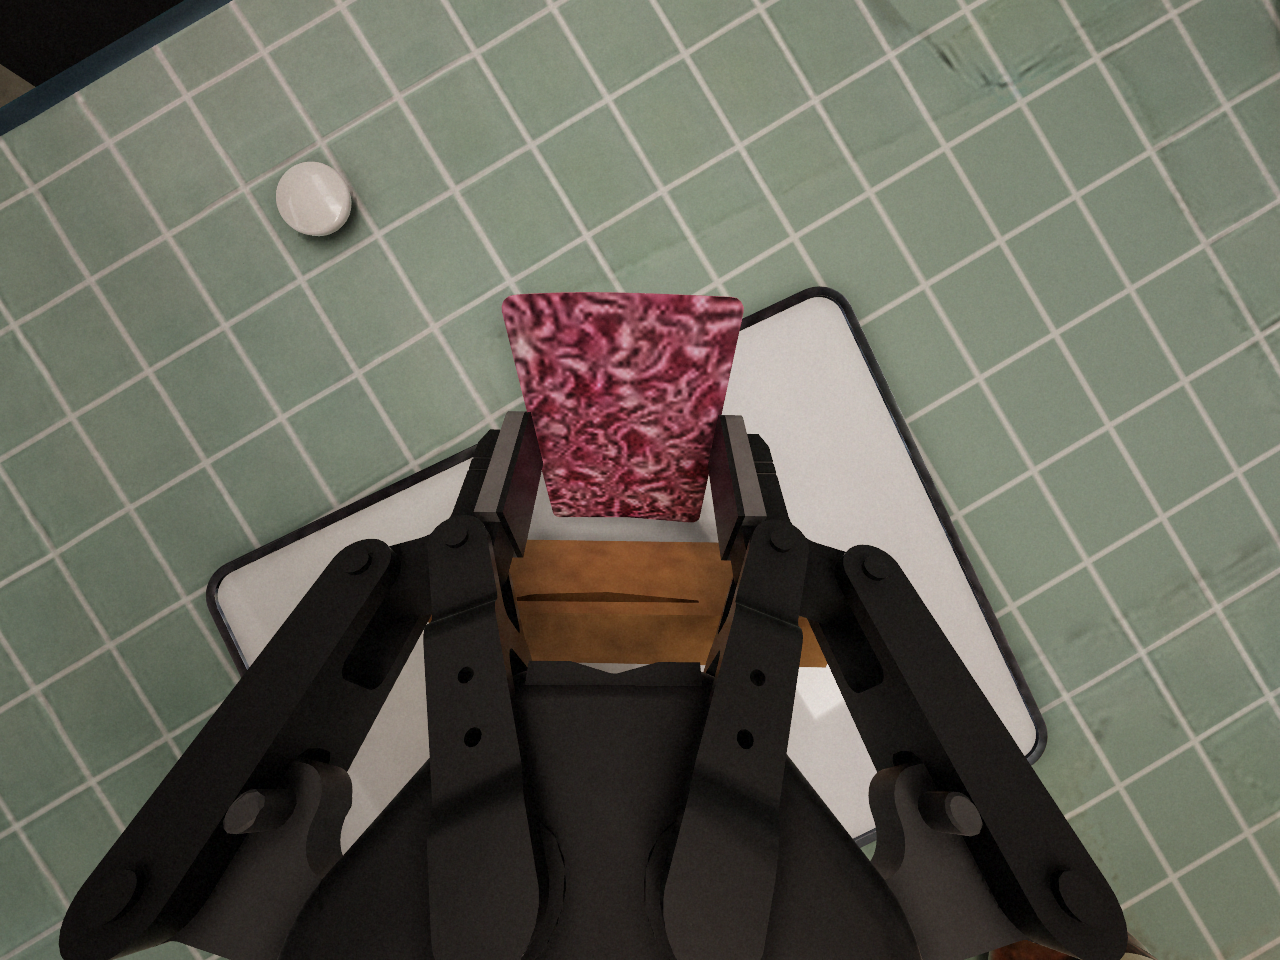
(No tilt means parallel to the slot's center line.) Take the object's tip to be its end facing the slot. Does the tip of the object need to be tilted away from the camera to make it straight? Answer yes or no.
no
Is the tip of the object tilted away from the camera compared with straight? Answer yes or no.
yes
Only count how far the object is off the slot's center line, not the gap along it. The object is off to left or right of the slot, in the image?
Right
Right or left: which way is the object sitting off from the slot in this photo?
right
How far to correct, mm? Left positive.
7.6 mm
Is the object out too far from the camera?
Yes
